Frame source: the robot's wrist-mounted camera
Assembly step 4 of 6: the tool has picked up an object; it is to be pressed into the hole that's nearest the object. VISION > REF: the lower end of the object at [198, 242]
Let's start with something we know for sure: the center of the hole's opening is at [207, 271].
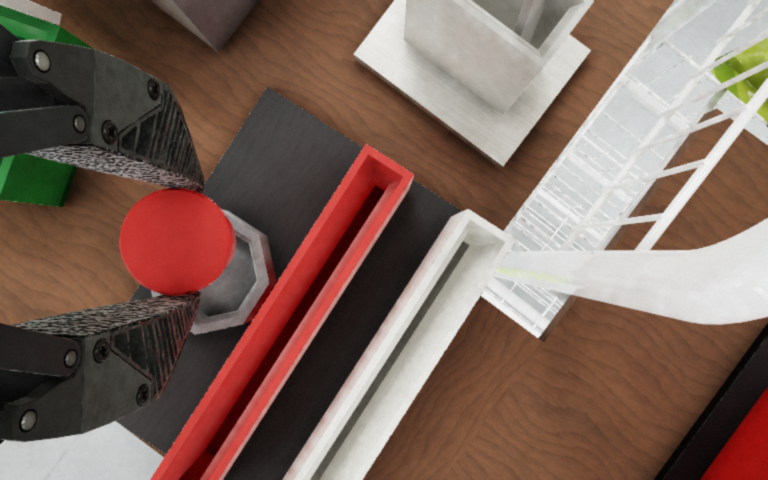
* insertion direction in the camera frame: [0.01, 0.01, 1.00]
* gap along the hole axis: 0.0109 m
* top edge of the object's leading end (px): [196, 205]
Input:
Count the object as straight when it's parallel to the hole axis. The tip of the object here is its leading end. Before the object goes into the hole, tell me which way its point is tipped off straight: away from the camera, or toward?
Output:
Away
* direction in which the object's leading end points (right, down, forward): [-0.10, 0.01, 0.99]
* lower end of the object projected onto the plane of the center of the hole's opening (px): [207, 242]
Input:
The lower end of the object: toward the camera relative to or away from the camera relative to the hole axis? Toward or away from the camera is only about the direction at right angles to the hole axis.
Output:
toward
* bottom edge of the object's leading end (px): [200, 279]
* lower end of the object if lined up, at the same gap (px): [198, 272]
